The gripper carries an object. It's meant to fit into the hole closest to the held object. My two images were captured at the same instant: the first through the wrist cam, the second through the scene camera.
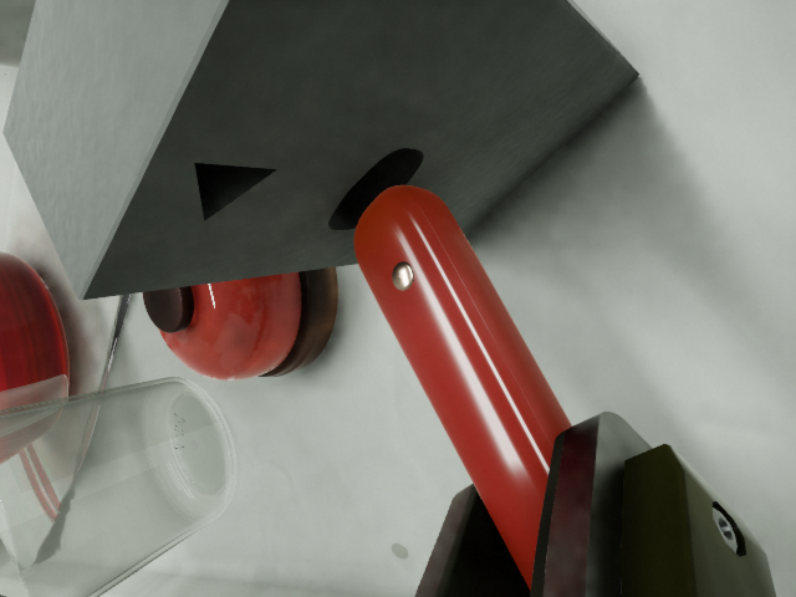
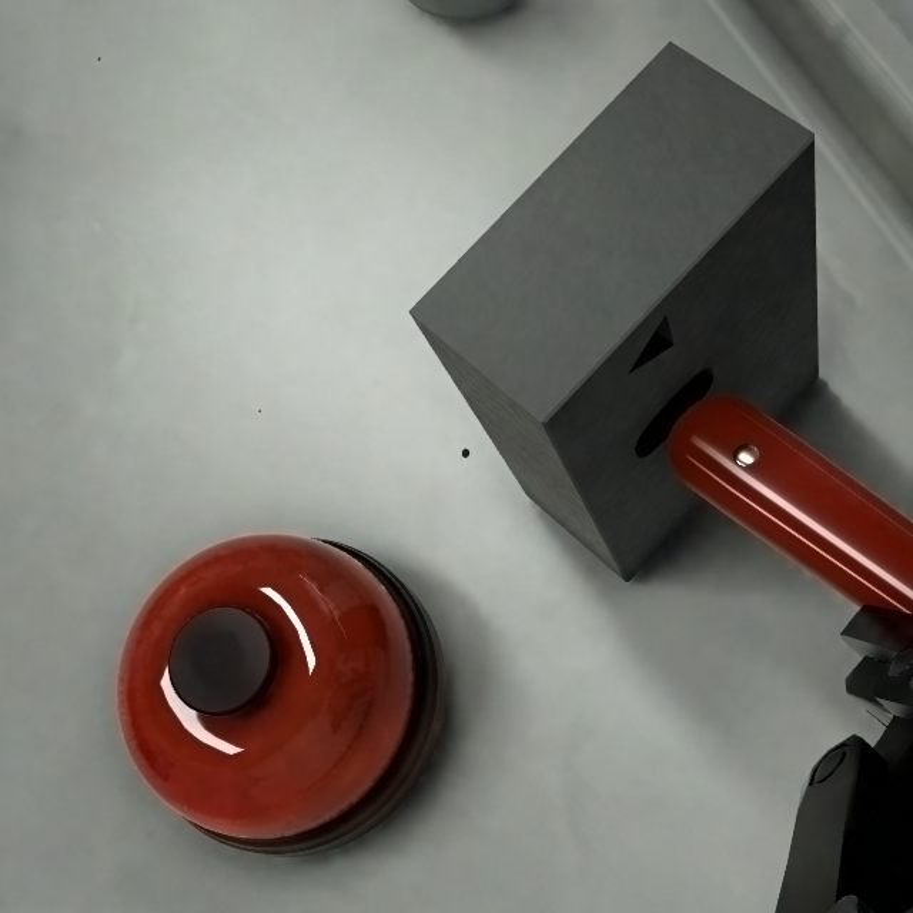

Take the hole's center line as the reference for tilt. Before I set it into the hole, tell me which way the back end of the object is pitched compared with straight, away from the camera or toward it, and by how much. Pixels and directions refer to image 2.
Toward the camera by 9°
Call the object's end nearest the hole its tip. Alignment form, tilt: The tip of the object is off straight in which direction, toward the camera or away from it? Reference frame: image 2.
The tip is off straight by 9° away from the camera.
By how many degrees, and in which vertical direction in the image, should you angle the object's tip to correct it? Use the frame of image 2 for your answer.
2° up
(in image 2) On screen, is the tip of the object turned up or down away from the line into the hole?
down
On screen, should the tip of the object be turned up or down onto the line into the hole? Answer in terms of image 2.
up
